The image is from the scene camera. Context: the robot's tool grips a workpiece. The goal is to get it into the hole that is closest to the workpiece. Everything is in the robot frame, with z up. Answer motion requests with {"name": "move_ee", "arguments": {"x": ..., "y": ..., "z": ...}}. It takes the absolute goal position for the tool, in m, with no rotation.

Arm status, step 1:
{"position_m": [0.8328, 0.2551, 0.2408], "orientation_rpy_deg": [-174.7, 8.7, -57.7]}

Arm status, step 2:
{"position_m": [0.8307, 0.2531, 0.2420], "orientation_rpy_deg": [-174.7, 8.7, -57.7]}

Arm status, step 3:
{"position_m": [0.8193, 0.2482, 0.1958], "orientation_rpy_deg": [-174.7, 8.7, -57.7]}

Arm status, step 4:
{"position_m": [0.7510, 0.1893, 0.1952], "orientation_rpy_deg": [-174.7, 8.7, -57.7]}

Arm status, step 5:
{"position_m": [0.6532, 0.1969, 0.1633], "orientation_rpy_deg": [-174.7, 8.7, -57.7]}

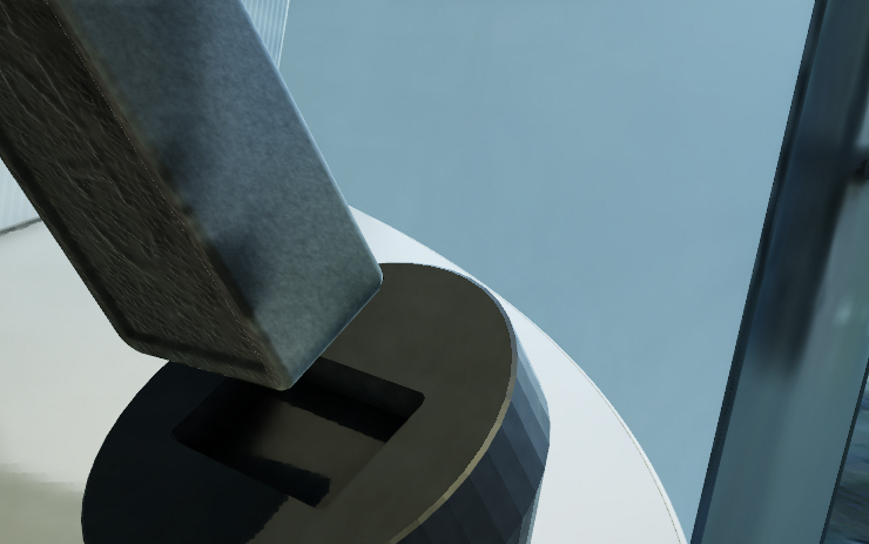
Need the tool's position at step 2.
[0.8307, 0.2531, 0.2420]
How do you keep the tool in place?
{"name": "move_ee", "arguments": {"x": 0.6532, "y": 0.1969, "z": 0.1633}}
